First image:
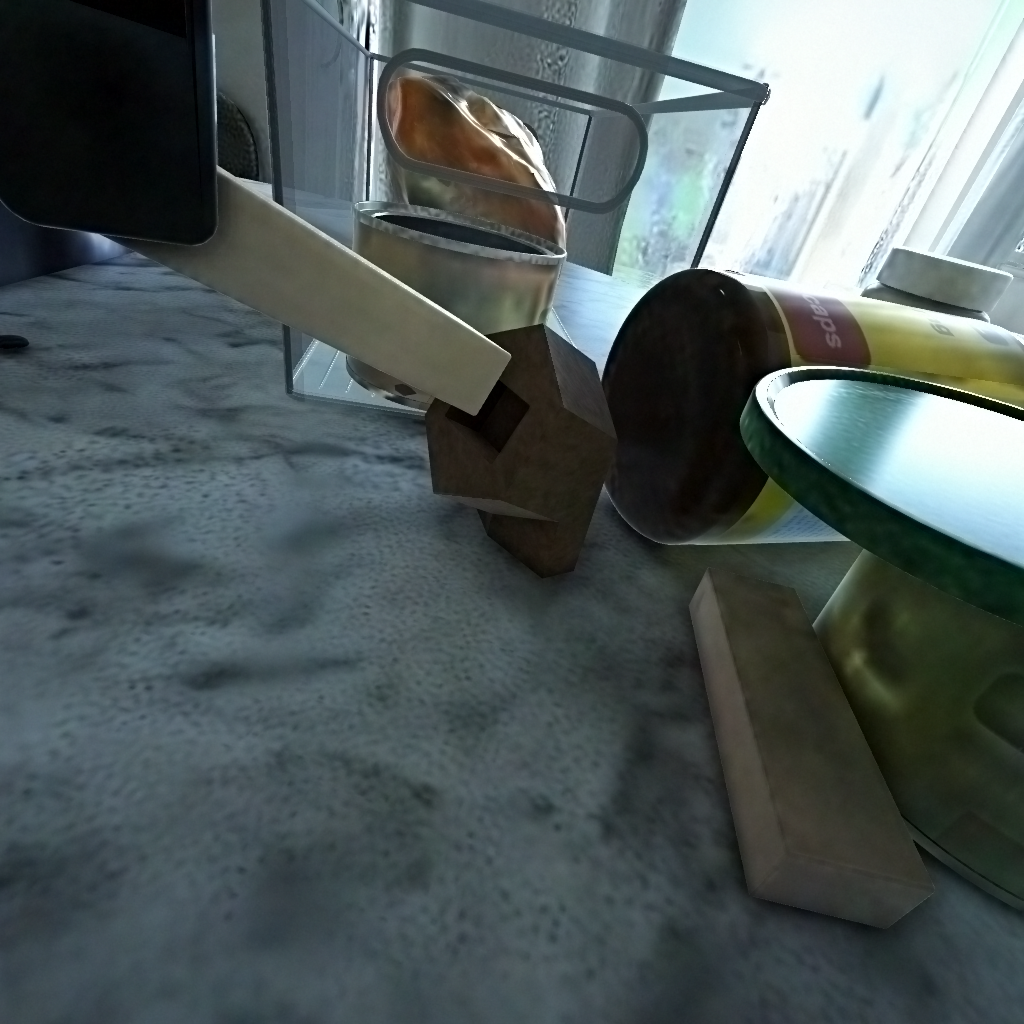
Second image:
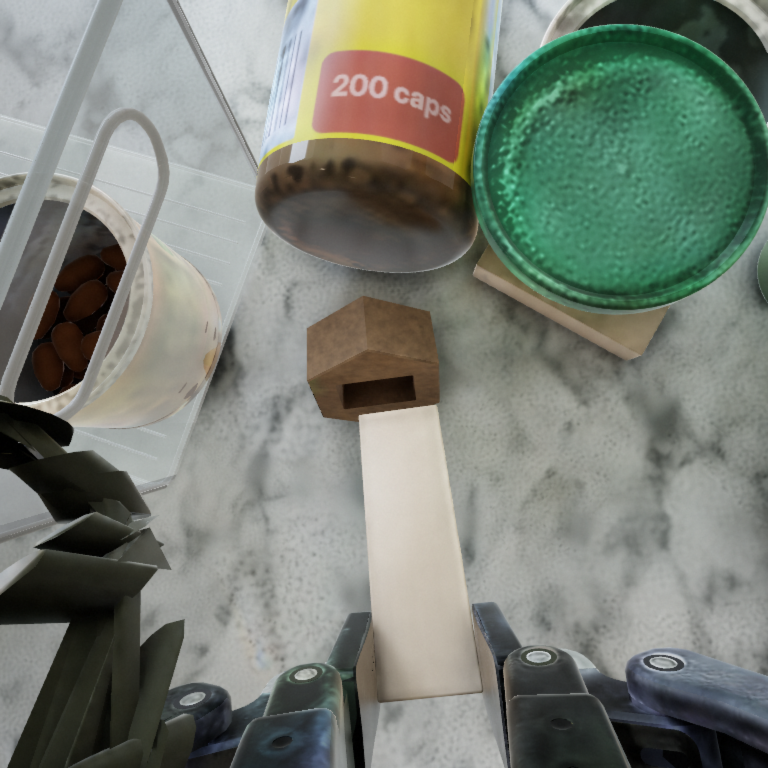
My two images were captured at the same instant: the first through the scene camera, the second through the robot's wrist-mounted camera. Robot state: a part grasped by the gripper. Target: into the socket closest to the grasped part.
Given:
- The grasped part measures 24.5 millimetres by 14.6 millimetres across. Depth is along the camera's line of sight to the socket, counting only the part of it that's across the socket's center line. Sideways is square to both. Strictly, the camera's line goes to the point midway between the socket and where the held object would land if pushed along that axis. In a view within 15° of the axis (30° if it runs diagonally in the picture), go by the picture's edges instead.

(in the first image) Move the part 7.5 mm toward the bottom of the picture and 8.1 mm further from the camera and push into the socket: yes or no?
Yes. It's already straight, so go ahead.
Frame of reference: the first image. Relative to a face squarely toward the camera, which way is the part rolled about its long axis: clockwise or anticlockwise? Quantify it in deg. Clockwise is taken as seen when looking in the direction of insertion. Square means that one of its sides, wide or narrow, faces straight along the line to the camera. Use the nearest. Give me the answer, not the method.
Clockwise, 5.3°
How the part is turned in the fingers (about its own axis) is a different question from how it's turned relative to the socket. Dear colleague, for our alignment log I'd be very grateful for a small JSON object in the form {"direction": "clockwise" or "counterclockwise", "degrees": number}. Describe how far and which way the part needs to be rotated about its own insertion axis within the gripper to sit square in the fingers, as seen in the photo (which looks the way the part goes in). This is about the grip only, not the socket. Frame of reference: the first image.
{"direction": "clockwise", "degrees": 1.6}
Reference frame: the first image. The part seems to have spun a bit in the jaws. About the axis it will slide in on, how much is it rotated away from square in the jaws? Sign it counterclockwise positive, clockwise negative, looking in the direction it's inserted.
1.6°
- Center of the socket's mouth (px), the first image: x=484, y=411
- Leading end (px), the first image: x=467, y=365
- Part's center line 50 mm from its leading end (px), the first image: x=236, y=235
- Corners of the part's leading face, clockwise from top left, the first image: x=459, y=318, x=513, y=356, x=476, y=417, x=428, y=373
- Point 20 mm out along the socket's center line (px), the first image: x=422, y=379
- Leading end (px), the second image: x=399, y=419
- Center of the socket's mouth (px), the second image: x=377, y=393
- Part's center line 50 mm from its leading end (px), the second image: x=418, y=585
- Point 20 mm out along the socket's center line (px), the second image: x=382, y=444
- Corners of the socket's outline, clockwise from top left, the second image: x=335, y=385, x=413, y=375, x=416, y=400, x=343, y=409
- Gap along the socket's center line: 16.3 mm
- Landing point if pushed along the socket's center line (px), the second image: x=394, y=377
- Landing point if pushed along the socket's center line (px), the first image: x=516, y=394
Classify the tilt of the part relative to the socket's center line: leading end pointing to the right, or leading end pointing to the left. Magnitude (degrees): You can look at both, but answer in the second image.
Right, 0.1°
